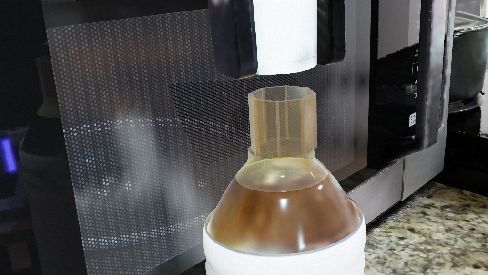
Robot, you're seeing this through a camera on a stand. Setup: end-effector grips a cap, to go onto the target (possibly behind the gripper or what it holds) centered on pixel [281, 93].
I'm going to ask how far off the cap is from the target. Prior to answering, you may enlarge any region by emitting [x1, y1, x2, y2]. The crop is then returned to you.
[200, 0, 340, 140]
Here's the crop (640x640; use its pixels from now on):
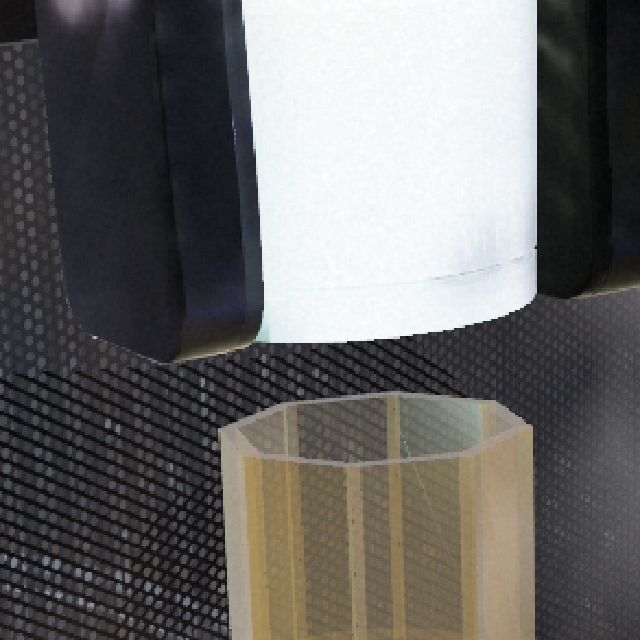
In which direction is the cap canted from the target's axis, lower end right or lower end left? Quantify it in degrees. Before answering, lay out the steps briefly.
Lower end at (344, 301)
20 mm back along its center line: (332, 46)
If it were straight, that would be at (335, 46)
The difference has a component of 2.3 px left
At about 12.94 px/mm, that's 2.3 / 12.94 = 0.2 mm
Its top leans asin(0.2 / 20) = 1° that way, so its lower end points right
Answer: right, 1°
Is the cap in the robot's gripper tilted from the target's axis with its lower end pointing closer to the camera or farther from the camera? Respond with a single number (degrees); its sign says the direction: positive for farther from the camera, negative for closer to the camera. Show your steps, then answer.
Lower end at (344, 301)
20 mm back along its center line: (332, 46)
If it were straight, that would be at (335, 46)
The difference has a component of 0.3 px closer to the camera
At about 1.08 px/mm, that's 0.3 / 1.08 = 0.3 mm
Its top leans asin(0.3 / 20) = 1° that way, so its lower end points farther from the camera
Answer: 1
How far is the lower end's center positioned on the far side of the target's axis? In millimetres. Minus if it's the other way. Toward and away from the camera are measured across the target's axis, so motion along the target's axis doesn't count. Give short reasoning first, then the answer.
Lower end at (344, 301), target at (374, 427)
Gap along the axis ≈ 9.8 mm
Pushed straight on, it lands at (349, 421)
Its miss has a component of 7.7 px farther from the camera
Scale that way ≈ 2.93 px/mm
Offset = 7.7 / 2.93 = 2.6 mm
Answer: 2.6
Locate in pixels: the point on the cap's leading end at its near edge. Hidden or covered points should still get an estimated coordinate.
(345, 343)
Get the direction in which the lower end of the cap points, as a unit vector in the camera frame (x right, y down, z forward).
[0.07, 0.94, 0.33]
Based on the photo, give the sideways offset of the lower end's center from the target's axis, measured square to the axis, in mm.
3.3 mm
